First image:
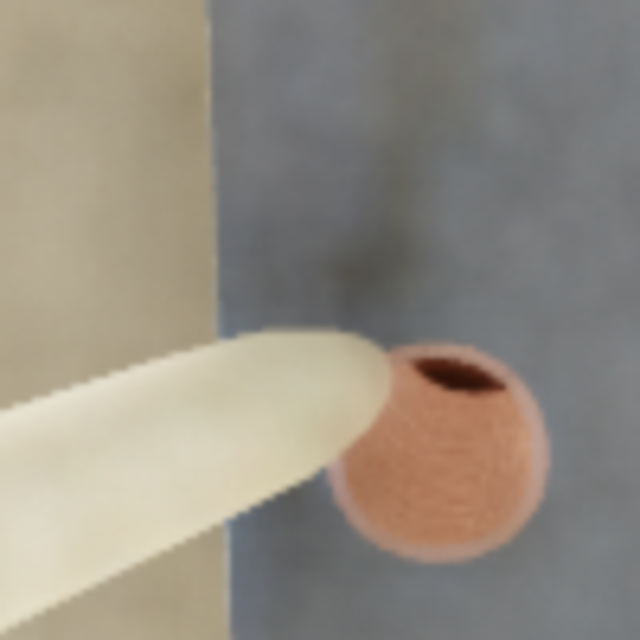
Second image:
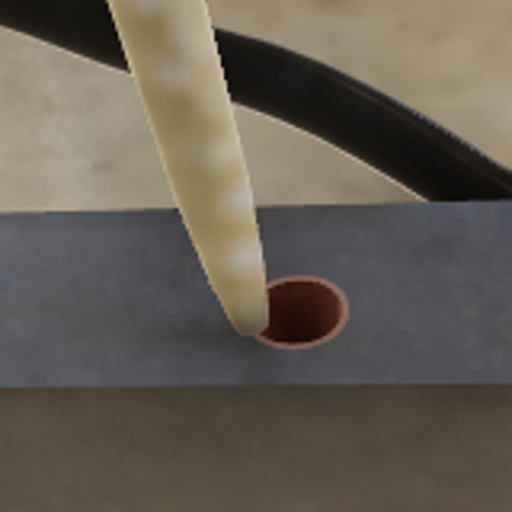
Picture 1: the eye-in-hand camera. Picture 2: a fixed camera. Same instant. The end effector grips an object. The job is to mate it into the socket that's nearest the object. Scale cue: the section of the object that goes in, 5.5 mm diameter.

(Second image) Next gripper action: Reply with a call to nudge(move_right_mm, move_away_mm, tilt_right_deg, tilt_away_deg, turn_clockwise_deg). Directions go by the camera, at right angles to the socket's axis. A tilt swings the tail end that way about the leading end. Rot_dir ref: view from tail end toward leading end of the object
nudge(3.3, 2.1, 6, 7, 0)
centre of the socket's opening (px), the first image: (436, 452)
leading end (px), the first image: (359, 374)
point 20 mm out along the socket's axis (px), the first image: (408, 554)
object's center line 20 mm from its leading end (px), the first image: (242, 418)
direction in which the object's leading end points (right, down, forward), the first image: [0.33, 0.02, 0.94]
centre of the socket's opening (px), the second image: (296, 311)
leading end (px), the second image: (253, 327)
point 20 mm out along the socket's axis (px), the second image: (275, 95)
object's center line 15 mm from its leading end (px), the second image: (212, 191)
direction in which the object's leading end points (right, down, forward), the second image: [0.23, 0.54, 0.81]
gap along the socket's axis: 0.9 mm
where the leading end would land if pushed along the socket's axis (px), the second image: (254, 336)
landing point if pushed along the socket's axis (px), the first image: (361, 370)
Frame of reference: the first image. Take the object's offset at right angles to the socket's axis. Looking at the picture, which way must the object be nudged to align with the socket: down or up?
Down
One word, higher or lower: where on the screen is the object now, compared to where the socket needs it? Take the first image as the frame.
higher
